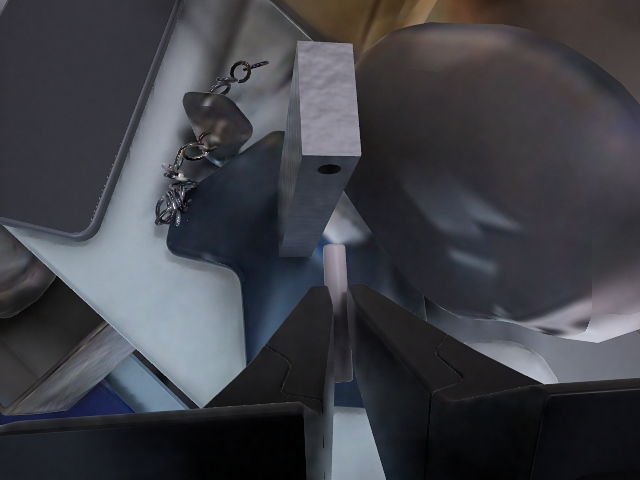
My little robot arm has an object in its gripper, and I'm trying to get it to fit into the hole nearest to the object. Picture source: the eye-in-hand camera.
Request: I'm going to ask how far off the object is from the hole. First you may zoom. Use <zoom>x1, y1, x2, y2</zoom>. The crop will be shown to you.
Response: <zoom>230, 110, 510, 390</zoom>
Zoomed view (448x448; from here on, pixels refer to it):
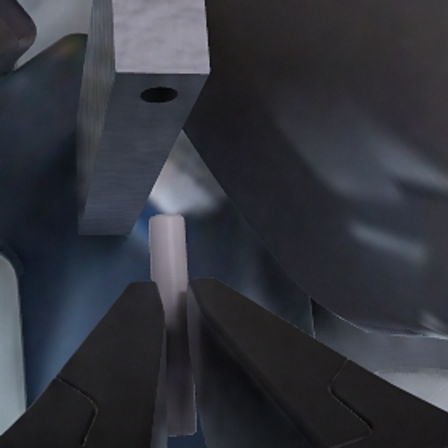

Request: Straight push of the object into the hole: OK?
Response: Not yet. Swing the object's tail end 4 deg towards the camera, pivoting on its leading end. Shift the object 2 mm towards the camera. Then push it straight in.
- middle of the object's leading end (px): (166, 216)
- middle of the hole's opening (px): (159, 95)
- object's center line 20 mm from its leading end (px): (173, 346)
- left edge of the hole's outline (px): (139, 96)
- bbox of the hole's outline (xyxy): [139, 86, 178, 103]
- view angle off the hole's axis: 66 deg
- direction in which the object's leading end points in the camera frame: [-0.05, -0.98, 0.20]
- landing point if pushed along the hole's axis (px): (159, 99)
